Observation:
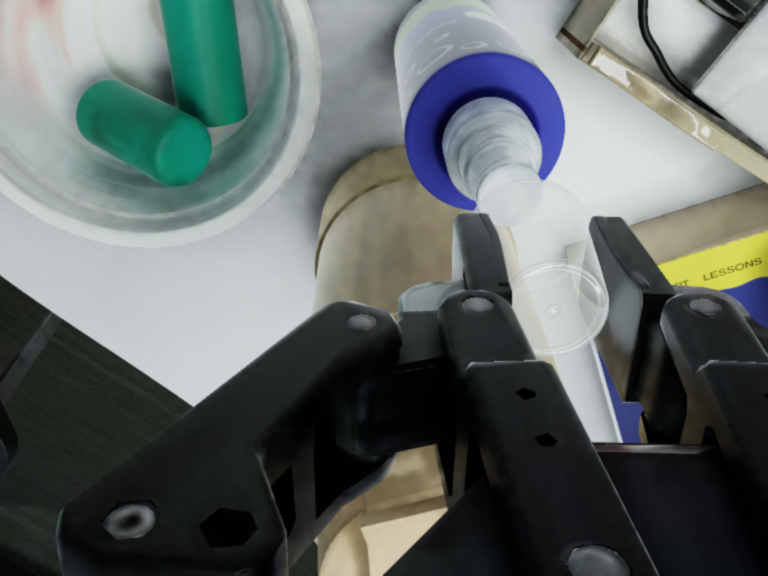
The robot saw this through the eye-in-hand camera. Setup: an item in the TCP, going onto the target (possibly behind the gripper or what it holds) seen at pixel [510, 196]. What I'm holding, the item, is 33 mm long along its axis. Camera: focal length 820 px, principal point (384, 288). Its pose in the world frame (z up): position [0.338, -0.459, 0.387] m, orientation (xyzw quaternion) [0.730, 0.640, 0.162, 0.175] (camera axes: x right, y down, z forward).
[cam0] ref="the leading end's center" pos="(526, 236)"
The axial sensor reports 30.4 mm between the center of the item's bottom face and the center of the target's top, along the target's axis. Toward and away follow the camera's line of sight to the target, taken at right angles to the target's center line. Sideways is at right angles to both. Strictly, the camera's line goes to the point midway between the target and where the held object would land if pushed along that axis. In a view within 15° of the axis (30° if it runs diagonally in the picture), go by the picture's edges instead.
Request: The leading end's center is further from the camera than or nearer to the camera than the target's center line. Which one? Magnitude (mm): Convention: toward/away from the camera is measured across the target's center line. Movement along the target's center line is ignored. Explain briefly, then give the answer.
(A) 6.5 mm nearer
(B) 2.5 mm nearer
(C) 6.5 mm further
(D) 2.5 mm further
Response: Leading end at (526, 236), target at (510, 196)
Gap along the axis ≈ 30.4 mm
Pushed straight on, it lands at (506, 188)
Its miss has a component of 8.9 px nearer to the camera
Scale that way ≈ 3.6 px/mm
Offset = 8.9 / 3.6 = 2.5 mm
Answer: B
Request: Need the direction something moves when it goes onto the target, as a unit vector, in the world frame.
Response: [0.00, 0.00, -1.00]
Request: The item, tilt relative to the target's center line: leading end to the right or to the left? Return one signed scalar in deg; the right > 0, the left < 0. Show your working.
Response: Leading end at (526, 236)
30 mm back along its center line: (550, 303)
If it were straight, that would be at (552, 300)
The difference has a component of 3.1 px to the left
At about 5.33 px/mm, that's 3.1 / 5.33 = 0.6 mm
Its rear end leans asin(0.6 / 30) = 1° that way, so its leading end points to the right
Answer: 1
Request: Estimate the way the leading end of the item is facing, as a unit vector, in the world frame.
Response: [-0.02, 0.02, -1.00]
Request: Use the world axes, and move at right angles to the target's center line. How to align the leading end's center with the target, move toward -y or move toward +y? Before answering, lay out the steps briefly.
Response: Move to the right ≈ 0.0 mm, along [-0.29, 0.96, 0.00]
Move further from the camera ≈ 2.5 mm, along [0.96, 0.29, 0.00]
y: 0.0 × 0.96 + 2.5 × 0.29 = 0.7 mm
Answer: +y
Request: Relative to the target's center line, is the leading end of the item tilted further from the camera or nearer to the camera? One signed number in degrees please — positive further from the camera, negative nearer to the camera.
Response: -1
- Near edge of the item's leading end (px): (505, 183)
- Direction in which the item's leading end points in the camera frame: [0.00, -0.48, 0.88]
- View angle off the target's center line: 23°
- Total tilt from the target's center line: 1°
